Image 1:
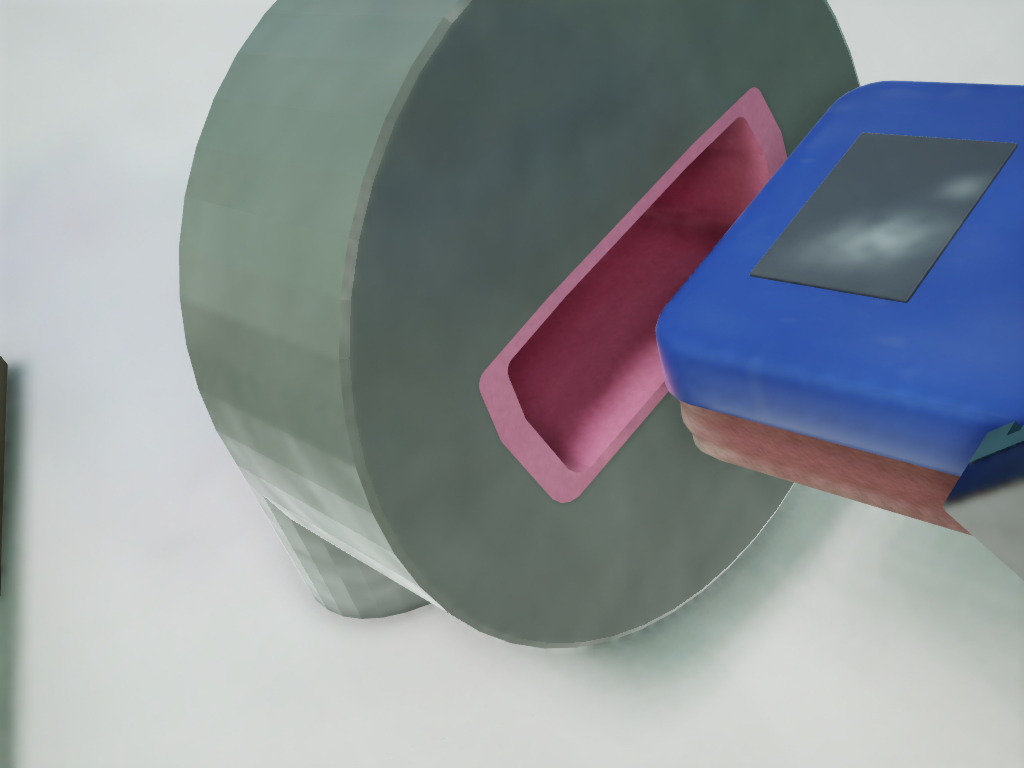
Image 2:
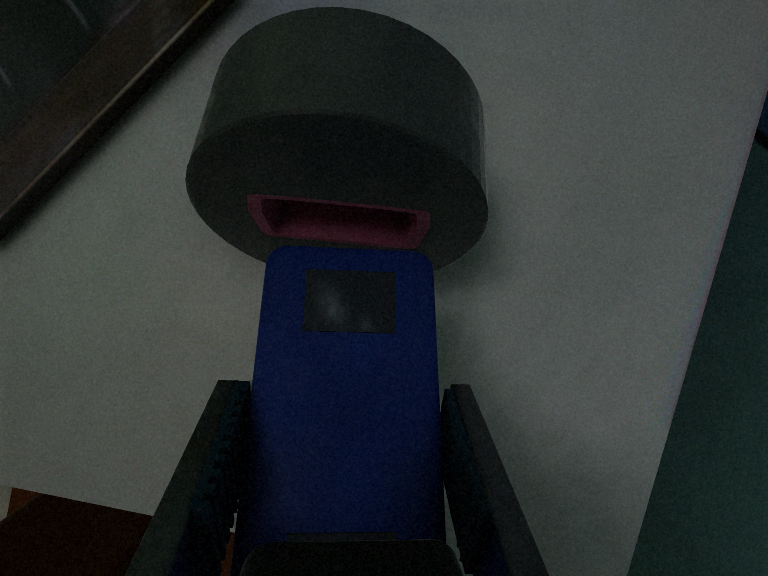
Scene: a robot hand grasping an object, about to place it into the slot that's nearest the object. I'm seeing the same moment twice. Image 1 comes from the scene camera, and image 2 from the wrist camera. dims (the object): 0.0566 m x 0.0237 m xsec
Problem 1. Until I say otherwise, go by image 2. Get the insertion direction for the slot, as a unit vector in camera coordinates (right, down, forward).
[0.07, -0.91, 0.40]
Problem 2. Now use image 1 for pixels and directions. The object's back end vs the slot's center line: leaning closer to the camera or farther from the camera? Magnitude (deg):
4° farther
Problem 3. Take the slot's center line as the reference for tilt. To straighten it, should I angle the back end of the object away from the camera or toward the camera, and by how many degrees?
Toward the camera, 4 degrees
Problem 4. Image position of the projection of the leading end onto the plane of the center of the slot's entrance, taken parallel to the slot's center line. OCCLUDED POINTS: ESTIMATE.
(671, 243)
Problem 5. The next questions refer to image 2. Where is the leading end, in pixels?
(351, 258)
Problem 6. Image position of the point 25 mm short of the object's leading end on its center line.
(348, 326)
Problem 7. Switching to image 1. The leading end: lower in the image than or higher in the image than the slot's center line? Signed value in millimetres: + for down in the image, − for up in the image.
-7.5
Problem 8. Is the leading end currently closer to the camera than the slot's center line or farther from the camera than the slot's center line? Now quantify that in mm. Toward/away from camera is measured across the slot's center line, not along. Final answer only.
0.2 mm farther
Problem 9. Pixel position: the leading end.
(764, 262)
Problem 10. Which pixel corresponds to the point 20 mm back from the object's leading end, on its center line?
(900, 283)
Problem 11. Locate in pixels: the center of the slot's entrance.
(659, 294)
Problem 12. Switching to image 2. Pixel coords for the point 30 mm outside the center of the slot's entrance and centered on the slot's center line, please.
(330, 296)
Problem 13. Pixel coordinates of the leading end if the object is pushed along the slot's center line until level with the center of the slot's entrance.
(355, 218)
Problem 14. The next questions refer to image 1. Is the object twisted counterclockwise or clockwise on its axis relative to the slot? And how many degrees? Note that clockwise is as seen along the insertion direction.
1° clockwise
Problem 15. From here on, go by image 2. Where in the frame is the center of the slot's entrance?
(339, 223)
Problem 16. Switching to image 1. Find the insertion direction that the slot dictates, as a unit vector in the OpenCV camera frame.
[-0.65, -0.23, 0.72]
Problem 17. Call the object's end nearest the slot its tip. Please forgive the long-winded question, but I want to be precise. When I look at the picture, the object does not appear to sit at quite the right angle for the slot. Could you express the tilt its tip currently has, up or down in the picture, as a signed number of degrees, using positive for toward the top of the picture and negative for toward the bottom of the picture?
-2°
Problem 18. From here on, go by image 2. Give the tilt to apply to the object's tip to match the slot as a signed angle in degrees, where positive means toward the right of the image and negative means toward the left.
+4°
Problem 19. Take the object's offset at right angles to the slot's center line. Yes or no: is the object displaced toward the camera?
Yes
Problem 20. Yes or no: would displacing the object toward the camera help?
No
